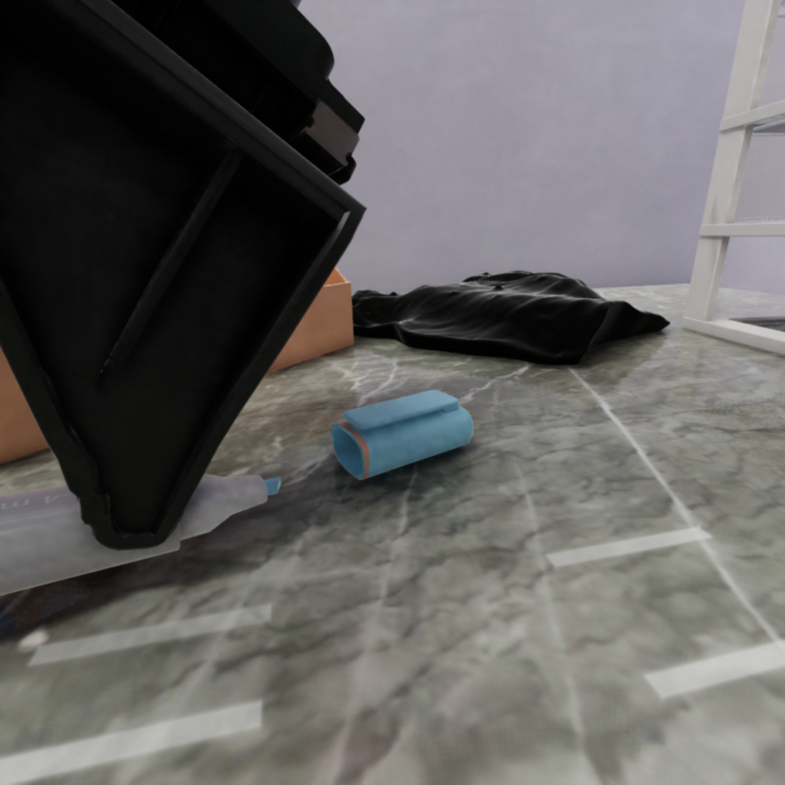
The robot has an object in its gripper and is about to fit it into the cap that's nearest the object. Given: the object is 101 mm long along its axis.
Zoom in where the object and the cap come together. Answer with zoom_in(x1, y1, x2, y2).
zoom_in(180, 340, 450, 610)
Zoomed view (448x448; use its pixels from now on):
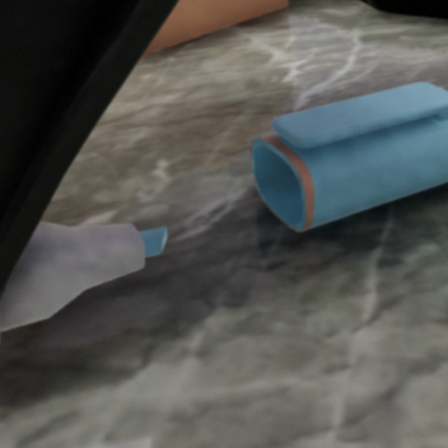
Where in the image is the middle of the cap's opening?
(276, 183)
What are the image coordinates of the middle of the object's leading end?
(169, 236)
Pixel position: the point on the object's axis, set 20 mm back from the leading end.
(41, 262)
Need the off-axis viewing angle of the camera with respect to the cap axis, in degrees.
68 degrees
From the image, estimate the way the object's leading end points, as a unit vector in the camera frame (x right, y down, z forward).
[0.82, -0.08, 0.57]
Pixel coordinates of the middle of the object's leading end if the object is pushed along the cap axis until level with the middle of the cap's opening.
(298, 196)
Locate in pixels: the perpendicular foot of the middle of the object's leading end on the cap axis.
(153, 219)
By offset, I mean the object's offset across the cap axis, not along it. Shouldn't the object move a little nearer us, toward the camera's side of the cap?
No
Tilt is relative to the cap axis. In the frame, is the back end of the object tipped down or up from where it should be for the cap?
up
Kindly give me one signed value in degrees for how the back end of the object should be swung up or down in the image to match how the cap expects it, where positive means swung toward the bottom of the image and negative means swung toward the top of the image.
+5°
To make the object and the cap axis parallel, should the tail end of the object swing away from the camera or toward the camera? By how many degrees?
Away, 6 degrees
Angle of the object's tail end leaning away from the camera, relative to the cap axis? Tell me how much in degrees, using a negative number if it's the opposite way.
-6
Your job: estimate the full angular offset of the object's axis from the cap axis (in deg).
8 degrees
